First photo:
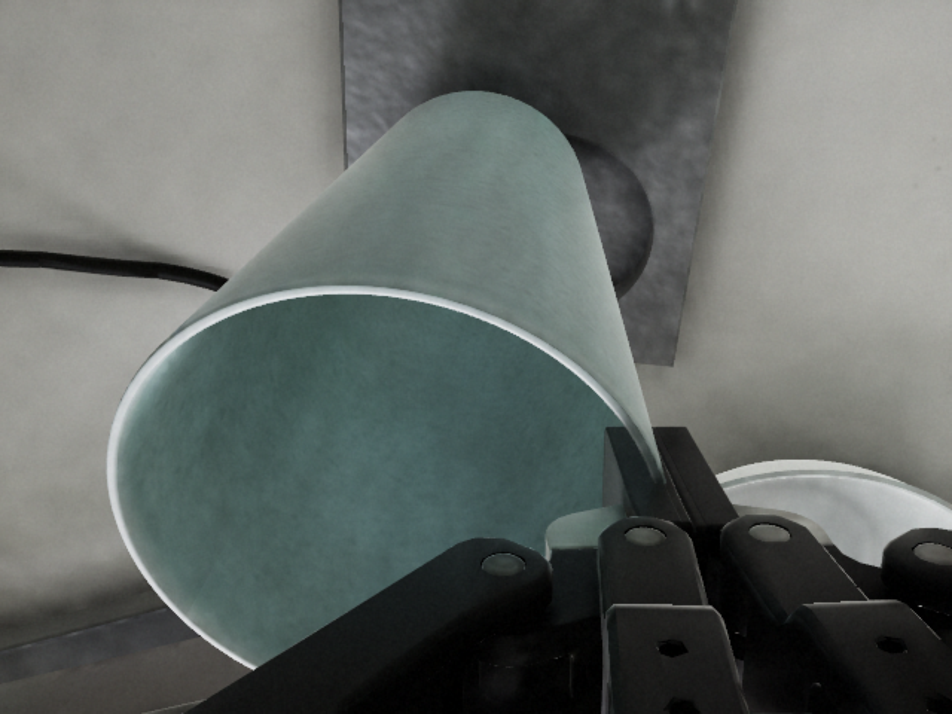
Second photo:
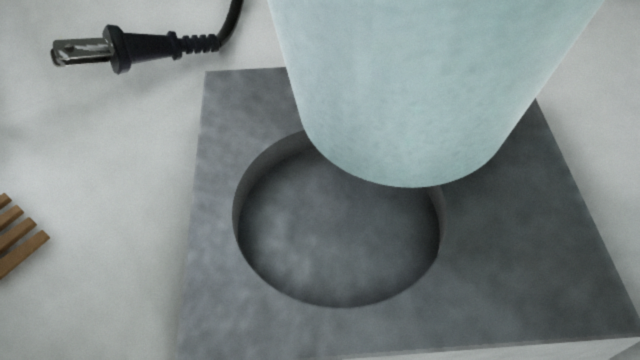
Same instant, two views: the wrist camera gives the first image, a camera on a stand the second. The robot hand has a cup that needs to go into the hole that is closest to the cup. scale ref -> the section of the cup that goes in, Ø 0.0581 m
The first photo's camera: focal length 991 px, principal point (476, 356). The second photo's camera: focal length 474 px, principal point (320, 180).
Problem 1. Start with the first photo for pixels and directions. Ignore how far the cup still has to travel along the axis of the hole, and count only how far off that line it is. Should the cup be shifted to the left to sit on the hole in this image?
No

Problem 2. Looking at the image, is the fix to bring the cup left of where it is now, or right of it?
The fix is to bring it right.

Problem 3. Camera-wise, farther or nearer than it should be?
Nearer
